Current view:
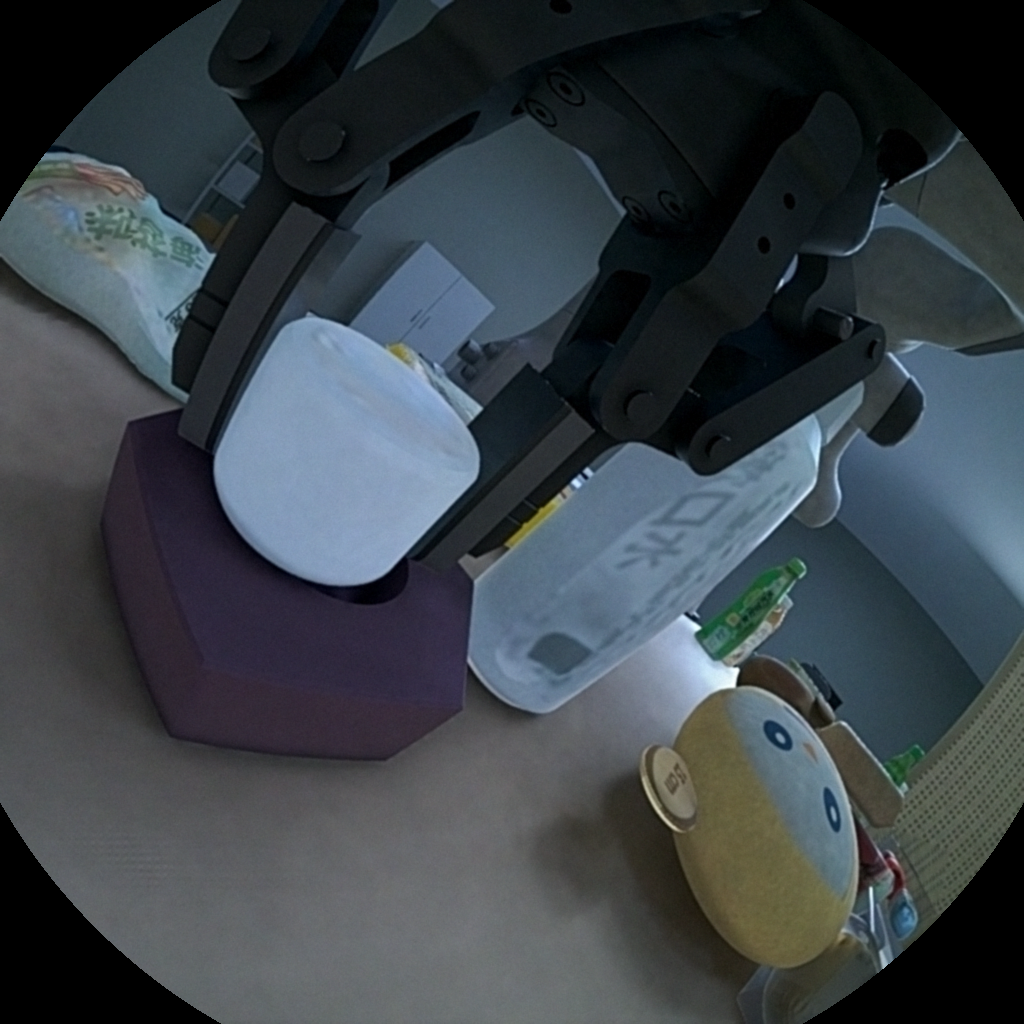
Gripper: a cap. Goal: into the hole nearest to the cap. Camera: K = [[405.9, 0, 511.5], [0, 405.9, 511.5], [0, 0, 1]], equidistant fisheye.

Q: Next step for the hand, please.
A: Tilt the cap's tail end 5° farther from the camera, pivoting on its leading end. Move the cap 5.3 mm right and 4.4 mm farther from the camera. Then slide it straight in.
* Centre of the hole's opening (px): (329, 520)
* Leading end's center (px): (310, 498)
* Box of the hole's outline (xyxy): [239, 450, 408, 604]
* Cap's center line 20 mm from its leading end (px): (373, 411)
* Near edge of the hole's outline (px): (294, 576)
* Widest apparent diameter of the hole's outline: 201 px
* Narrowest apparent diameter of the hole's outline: 109 px
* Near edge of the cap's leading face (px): (262, 560)
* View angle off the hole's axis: 59°
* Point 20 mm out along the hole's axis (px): (393, 441)
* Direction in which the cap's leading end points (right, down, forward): [-0.69, 0.65, 0.31]
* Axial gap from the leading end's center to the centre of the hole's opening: 3.6 mm
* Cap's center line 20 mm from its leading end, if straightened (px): (377, 410)
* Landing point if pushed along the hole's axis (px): (300, 512)
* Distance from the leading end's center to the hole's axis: 6.9 mm
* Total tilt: 5°
